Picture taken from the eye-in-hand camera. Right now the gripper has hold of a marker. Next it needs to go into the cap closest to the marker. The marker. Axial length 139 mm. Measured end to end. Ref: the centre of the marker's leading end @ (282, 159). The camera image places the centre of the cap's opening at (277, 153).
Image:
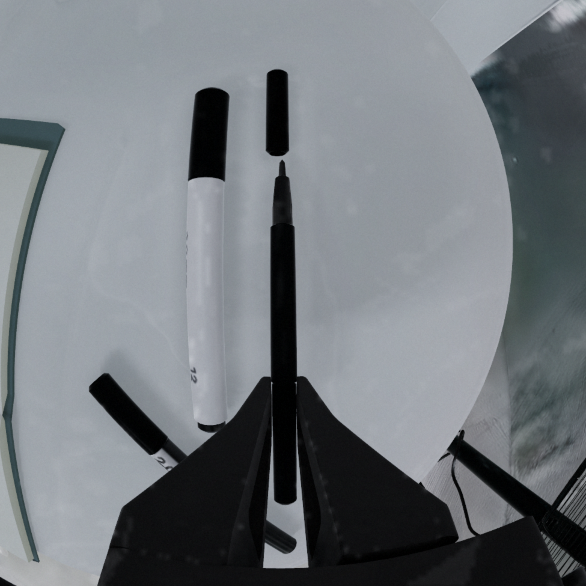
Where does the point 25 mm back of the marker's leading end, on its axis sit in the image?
(282, 211)
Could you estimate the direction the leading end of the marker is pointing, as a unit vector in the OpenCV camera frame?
[-0.01, -0.98, 0.20]
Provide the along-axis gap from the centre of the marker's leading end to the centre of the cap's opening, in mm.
3.0 mm
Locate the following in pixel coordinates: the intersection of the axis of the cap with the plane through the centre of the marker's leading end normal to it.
(277, 159)
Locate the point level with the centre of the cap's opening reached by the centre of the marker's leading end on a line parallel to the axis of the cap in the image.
(282, 152)
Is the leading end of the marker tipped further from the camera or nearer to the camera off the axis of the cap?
further
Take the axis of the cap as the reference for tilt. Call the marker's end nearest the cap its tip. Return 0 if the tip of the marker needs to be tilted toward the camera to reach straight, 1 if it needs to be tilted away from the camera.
0
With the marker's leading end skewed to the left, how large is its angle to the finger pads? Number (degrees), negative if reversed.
0
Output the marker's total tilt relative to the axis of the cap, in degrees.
14°
